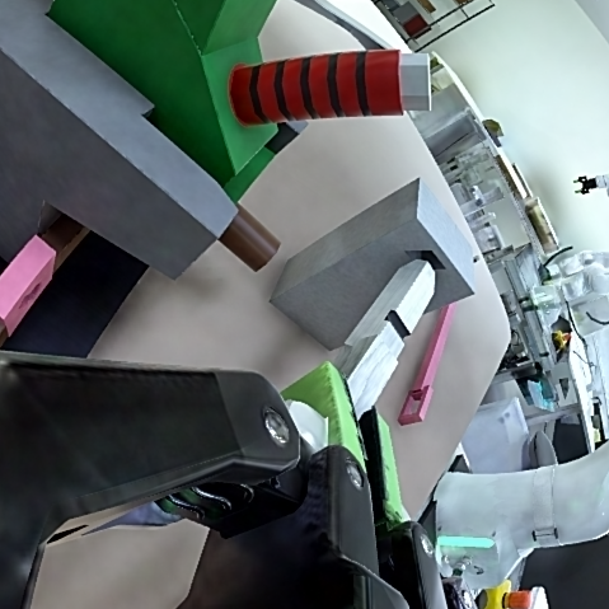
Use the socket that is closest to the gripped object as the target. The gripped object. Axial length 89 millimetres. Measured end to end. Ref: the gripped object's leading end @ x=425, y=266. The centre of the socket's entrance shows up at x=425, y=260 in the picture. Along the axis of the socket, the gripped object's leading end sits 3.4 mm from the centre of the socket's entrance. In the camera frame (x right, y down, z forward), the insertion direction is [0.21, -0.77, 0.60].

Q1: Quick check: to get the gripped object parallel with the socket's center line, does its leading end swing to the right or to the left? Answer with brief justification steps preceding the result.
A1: Leading end at x=425, y=266
50 mm back along its center line: x=377, y=341
If it were straight, that would be at x=418, y=362
The difference has a component of 42.4 px to the left
At about 2.99 px/mm, that's 42.4 / 2.99 = 14.2 mm
Its tail end leans asin(14.2 / 50) = 16° that way, so its leading end points to the right
Answer: Left
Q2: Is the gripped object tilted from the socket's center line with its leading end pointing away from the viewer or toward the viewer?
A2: Away
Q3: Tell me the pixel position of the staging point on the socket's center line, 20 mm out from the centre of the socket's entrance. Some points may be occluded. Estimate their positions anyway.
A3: x=423, y=292
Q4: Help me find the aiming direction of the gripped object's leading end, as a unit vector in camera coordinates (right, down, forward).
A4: [0.49, -0.63, 0.61]
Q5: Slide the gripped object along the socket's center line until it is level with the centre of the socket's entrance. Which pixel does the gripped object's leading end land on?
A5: x=426, y=260
